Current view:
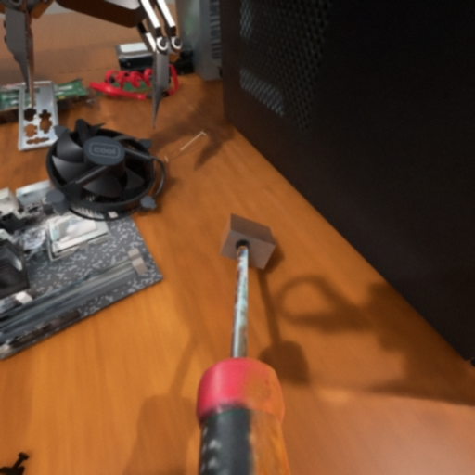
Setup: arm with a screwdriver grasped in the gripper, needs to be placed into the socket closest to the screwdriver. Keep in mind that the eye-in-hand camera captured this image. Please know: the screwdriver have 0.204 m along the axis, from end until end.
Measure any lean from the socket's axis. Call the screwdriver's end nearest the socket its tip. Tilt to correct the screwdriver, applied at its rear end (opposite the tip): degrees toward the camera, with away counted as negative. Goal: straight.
5°
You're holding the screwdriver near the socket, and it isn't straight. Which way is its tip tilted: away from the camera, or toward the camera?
toward
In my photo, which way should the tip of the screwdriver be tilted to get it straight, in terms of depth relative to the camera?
Away from the camera
